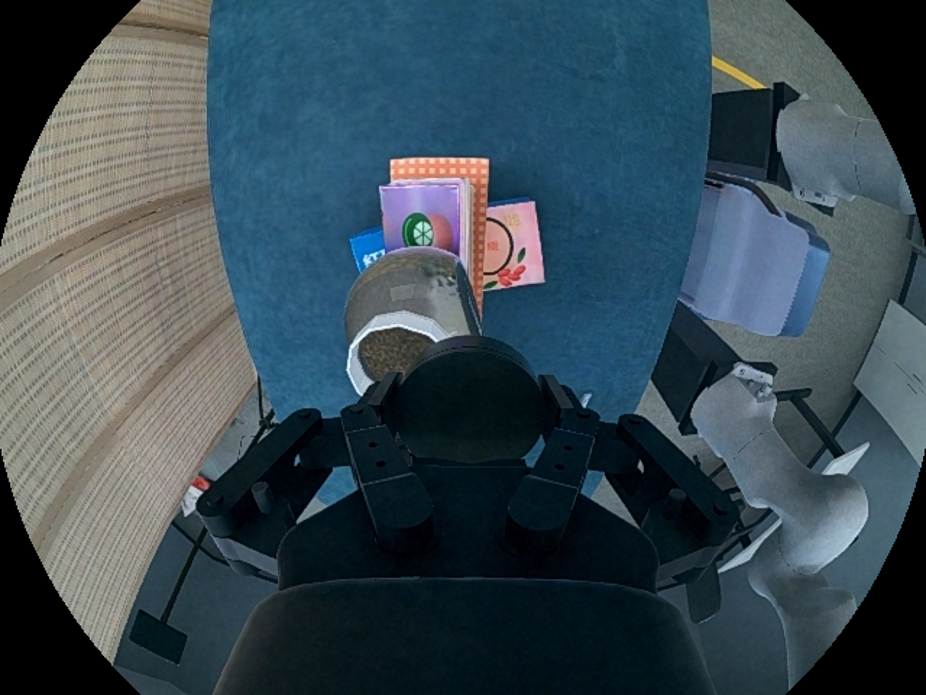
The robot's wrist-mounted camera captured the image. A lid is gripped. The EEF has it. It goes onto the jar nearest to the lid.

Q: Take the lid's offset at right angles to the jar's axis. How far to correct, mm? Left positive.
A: 34.8 mm

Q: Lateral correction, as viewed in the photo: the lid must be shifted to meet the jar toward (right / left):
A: Left

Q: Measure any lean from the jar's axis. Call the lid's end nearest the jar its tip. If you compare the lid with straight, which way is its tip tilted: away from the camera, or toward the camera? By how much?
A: Away from the camera, 8 degrees

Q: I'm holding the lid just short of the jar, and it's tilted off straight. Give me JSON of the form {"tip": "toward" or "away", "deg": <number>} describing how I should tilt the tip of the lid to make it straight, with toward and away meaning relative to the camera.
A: {"tip": "toward", "deg": 8}
